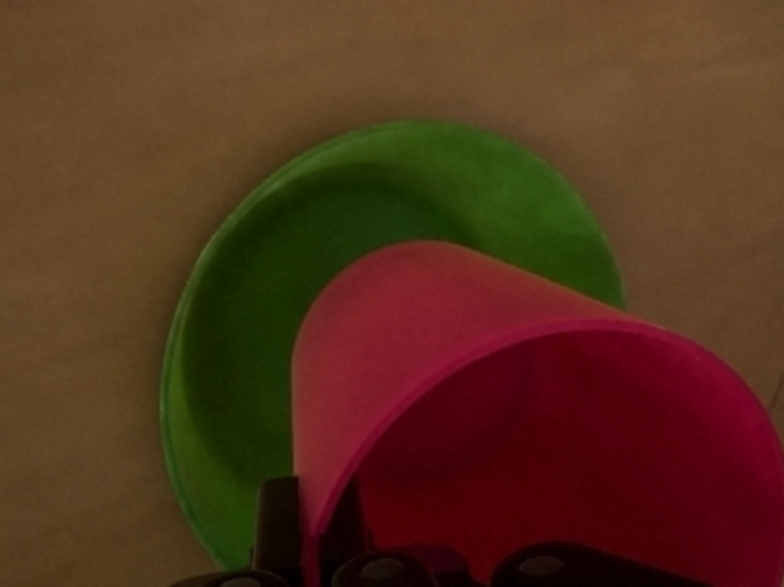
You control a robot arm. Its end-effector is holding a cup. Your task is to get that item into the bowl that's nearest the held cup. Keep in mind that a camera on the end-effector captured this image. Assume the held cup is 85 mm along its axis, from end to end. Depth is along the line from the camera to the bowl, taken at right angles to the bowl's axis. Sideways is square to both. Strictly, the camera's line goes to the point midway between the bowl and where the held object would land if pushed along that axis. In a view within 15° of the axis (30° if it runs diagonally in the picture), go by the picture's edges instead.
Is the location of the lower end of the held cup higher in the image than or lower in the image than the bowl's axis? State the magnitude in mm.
higher, 2.3 mm
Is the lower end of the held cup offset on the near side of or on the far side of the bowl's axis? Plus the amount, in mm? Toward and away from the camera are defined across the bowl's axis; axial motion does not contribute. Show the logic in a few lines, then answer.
Leading end at (417, 361), bowl at (421, 376)
Gap along the axis ≈ 8.6 mm
Pushed straight in, it lands at (401, 353)
Its miss has a component of 28.1 px to the near side
Scale that way ≈ 3.8 px/mm
Offset = 28.1 / 3.8 = 7.4 mm
Answer: near side, 7.4 mm
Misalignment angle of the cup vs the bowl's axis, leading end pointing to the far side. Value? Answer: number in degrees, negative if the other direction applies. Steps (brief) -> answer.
Leading end at (417, 361)
50 mm back along its center line: (488, 460)
If it were straight, that would be at (529, 424)
The difference has a component of 15.7 px to the near side
At about 4.66 px/mm, that's 15.7 / 4.66 = 3.4 mm
Its rear end leans asin(3.4 / 50) = 4° that way, so its leading end points to the far side
Answer: 4
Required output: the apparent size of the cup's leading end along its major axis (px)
255 px
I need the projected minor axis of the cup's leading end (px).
227 px
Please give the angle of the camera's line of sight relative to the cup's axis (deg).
26 deg
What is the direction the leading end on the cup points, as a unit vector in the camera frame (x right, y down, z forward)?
[-0.30, -0.19, 0.93]
